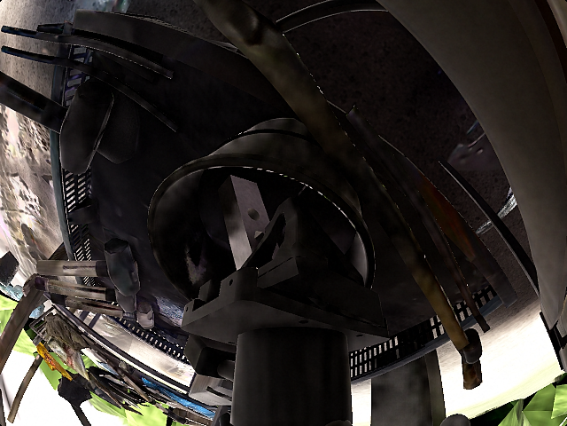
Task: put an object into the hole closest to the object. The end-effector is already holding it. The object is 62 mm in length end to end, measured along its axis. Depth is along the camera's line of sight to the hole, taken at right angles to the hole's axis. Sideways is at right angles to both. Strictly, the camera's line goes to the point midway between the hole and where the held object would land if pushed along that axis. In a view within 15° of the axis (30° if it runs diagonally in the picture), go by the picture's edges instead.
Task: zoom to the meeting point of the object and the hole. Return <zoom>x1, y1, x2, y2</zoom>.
<zoom>210, 190, 310, 290</zoom>
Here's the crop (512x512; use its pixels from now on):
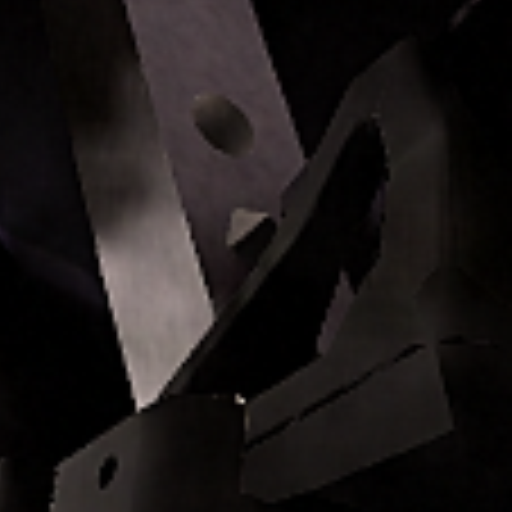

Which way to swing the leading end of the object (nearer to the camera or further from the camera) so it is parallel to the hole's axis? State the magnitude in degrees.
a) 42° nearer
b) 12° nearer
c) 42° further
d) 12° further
d

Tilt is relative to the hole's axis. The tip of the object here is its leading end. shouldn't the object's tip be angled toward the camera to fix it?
no

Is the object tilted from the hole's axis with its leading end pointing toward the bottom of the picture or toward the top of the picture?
down

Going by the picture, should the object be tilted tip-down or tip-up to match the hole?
tip-up

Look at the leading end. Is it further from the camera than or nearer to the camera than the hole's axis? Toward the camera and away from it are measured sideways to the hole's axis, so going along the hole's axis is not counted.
further

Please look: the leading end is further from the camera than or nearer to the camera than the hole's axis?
further
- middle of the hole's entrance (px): (262, 246)
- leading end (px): (307, 222)
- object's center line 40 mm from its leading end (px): (471, 28)
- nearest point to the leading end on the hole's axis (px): (281, 230)
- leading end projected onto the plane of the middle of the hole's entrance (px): (288, 238)
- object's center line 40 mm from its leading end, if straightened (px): (486, 70)
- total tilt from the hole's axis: 15°
